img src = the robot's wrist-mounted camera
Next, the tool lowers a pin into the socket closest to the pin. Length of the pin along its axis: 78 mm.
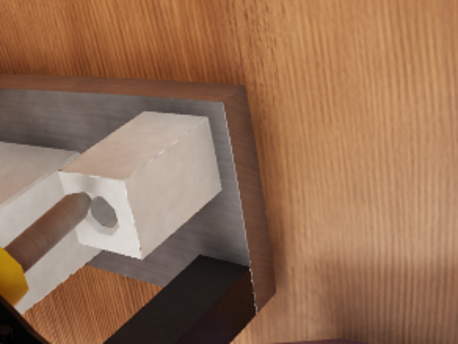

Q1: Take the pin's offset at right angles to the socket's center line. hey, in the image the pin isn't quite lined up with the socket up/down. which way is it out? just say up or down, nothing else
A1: up
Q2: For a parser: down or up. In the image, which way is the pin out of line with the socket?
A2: up
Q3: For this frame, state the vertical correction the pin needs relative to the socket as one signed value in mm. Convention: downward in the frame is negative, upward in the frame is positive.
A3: -5.8 mm
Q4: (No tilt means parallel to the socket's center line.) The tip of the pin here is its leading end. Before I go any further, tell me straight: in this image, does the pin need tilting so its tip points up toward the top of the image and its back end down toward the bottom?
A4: No
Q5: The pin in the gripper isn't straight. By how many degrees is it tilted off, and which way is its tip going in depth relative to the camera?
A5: 6°, tip away from the camera
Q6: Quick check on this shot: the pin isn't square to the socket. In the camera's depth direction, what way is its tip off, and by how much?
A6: Away from the camera, 6°
